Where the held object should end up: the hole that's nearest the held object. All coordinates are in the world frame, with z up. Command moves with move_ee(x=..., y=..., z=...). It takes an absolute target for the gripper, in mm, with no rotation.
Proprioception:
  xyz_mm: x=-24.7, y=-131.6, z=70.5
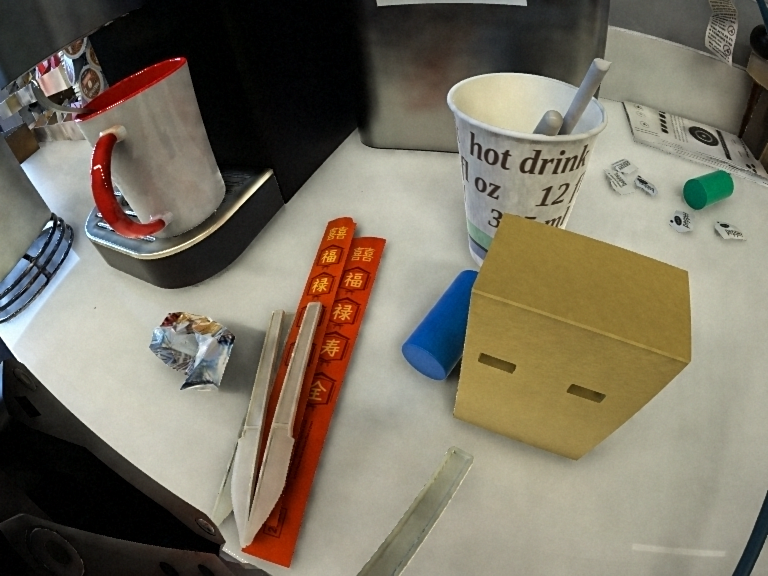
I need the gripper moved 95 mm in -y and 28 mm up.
move_ee(x=-24.7, y=-226.6, z=98.5)
